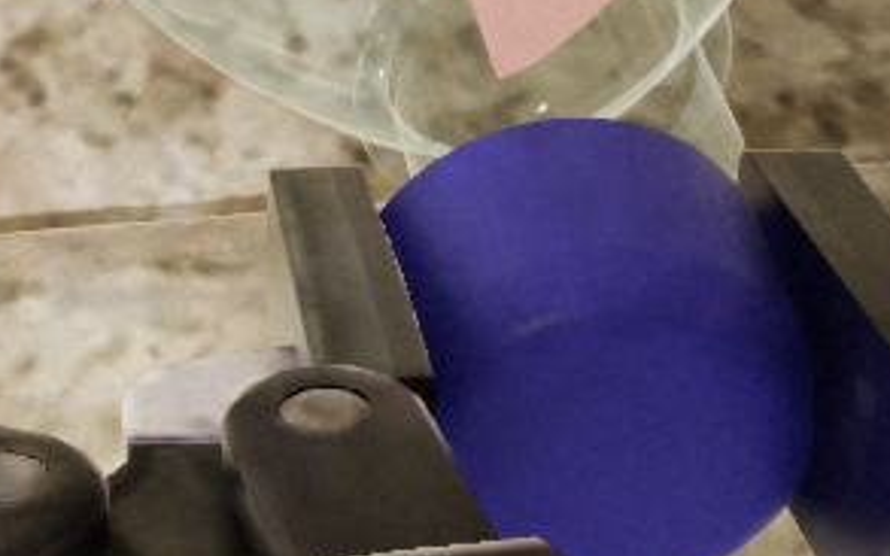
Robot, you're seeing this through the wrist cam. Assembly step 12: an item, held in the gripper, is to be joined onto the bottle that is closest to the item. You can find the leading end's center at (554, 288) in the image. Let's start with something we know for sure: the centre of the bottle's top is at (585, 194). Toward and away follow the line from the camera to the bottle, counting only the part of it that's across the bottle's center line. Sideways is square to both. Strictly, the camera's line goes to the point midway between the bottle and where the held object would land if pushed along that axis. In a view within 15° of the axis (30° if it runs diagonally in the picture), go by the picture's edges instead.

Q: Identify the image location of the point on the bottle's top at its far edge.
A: (621, 299)

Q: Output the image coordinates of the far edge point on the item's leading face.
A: (607, 434)

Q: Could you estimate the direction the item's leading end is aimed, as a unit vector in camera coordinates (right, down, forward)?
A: [-0.02, -0.52, 0.85]

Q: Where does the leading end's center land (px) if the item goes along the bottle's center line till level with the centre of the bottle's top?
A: (527, 210)

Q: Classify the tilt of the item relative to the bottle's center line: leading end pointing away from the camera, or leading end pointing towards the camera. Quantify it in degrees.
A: 8° away

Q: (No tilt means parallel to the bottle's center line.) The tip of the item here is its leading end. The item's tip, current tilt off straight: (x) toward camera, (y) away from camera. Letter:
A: y
